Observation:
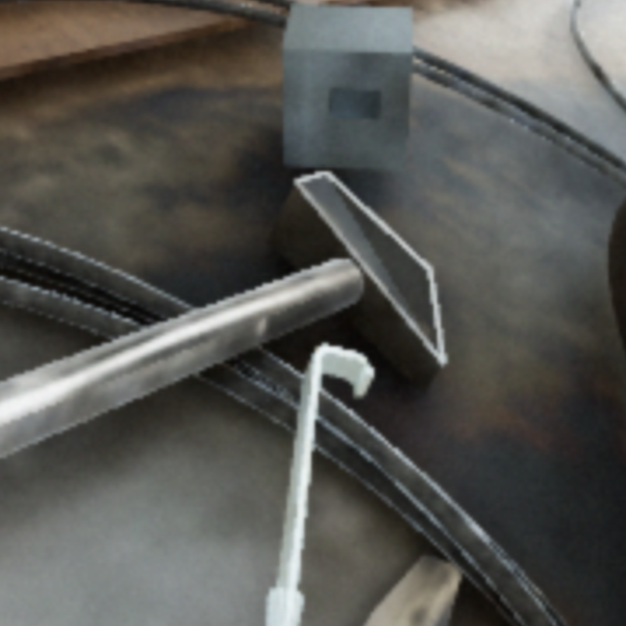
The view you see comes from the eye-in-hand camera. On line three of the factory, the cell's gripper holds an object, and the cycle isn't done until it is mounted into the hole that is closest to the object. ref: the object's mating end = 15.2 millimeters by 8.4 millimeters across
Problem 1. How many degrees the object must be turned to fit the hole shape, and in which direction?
18° counterclockwise
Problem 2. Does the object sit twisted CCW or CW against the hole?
It sits twisted 18° CW.
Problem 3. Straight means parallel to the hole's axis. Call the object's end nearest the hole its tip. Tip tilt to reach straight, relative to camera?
4° away from the camera.
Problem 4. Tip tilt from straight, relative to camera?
4° toward the camera.
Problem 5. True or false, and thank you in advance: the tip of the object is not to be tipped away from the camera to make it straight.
False
